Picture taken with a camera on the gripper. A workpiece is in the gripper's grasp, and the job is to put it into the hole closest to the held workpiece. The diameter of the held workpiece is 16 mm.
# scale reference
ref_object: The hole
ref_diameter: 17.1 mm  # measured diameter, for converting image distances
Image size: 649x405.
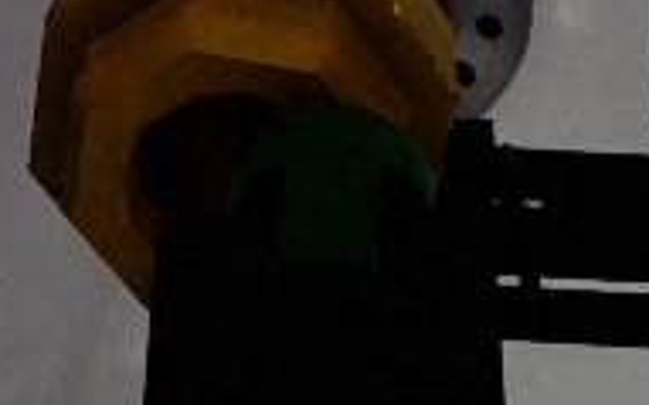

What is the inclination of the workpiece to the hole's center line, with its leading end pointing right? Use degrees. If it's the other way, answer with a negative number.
-1
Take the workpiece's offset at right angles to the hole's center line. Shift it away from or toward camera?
Away
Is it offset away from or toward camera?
Toward
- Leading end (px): (334, 182)
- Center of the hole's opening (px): (230, 196)
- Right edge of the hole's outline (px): (339, 210)
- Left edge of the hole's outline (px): (120, 182)
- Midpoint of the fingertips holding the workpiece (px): (329, 274)
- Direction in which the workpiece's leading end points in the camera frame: [-0.08, -0.46, 0.88]
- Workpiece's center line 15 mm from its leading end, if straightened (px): (327, 273)
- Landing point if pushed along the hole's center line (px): (334, 180)
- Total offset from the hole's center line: 8.6 mm
